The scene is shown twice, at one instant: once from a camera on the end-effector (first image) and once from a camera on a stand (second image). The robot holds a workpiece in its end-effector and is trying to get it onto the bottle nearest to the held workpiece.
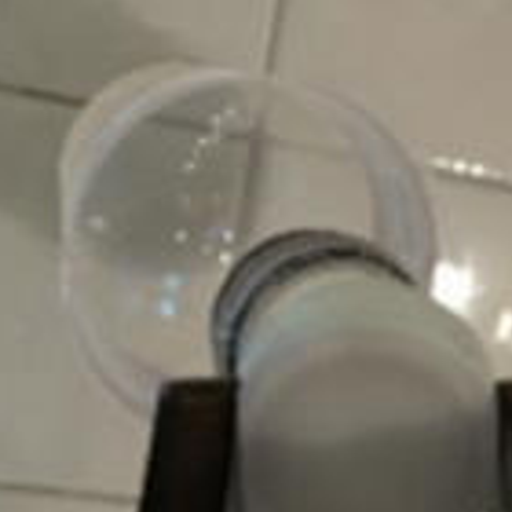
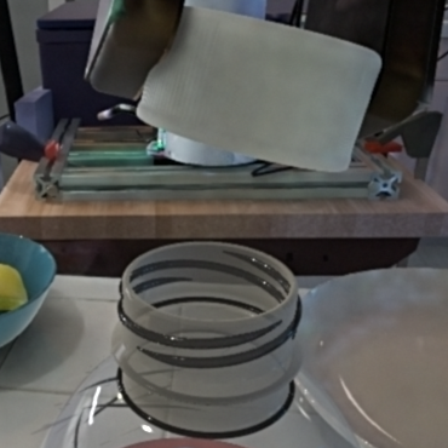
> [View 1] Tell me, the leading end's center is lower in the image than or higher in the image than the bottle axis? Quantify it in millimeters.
Higher, 1.8 mm
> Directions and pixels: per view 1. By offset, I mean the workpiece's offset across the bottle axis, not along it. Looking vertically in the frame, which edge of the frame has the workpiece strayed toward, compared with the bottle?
The top edge
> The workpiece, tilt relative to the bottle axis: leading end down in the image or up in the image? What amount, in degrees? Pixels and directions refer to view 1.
Up, 5°
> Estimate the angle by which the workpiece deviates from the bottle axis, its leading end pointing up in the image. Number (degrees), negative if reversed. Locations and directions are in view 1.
5
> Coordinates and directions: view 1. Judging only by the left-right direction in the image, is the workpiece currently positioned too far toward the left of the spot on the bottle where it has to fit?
Yes
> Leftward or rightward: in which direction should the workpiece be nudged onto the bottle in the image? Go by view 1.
Rightward
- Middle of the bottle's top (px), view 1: (343, 365)
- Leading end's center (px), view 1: (365, 403)
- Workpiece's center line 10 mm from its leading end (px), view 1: (365, 446)
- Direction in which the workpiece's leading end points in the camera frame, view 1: [0.00, -0.39, 0.92]
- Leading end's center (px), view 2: (239, 140)
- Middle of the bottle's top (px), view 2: (208, 276)
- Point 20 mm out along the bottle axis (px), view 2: (215, 134)
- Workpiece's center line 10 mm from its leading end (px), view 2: (264, 55)
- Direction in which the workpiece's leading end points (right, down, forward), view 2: [-0.22, 0.91, 0.34]
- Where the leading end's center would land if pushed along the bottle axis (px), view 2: (230, 281)
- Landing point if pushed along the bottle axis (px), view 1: (321, 352)
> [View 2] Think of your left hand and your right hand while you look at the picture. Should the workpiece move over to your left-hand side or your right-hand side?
It should move over to the left-hand side.
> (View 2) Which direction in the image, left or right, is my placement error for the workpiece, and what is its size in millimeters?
Right, 3.0 mm
